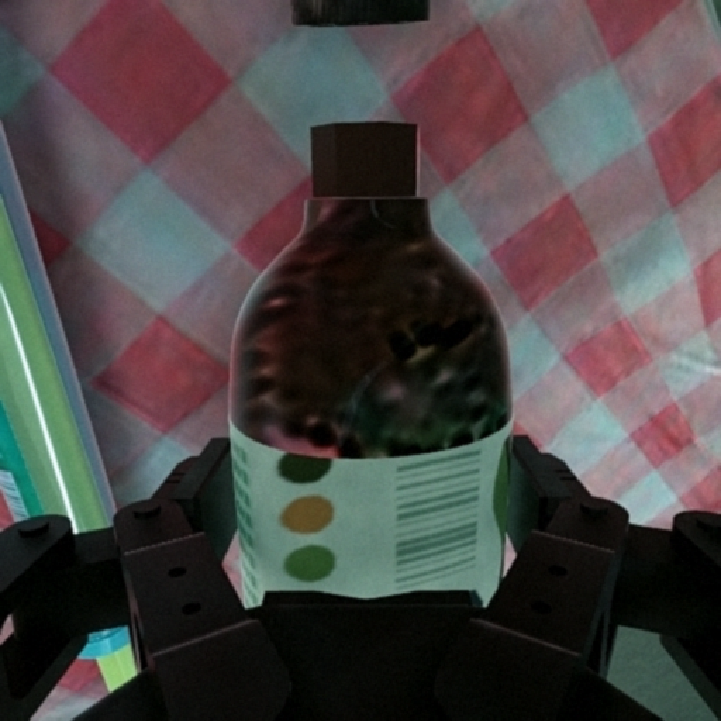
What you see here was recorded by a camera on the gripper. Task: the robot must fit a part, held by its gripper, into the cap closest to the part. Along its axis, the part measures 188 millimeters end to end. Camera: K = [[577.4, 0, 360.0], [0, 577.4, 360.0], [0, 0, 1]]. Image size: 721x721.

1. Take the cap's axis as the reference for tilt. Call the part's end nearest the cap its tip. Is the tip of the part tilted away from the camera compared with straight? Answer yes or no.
yes
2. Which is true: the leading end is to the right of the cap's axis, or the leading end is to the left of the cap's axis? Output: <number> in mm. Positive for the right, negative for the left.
0.5
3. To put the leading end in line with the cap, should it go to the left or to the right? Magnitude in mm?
left, 0.5 mm
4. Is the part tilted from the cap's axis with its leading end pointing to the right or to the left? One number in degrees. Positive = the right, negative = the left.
1.0
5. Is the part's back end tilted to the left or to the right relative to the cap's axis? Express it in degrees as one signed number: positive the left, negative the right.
1.0
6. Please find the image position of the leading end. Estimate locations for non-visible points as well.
[366, 127]
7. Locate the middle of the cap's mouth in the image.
[360, 24]
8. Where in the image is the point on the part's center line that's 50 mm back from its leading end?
[369, 359]
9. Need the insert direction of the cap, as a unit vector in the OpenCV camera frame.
[-0.04, -0.87, -0.49]
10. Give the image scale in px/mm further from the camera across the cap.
0.1
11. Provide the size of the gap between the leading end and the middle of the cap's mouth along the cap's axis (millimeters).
18.7 mm
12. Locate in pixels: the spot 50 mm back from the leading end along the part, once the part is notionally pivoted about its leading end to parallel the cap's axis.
[372, 341]
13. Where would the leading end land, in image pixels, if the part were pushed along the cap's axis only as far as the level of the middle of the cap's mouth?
[363, 23]
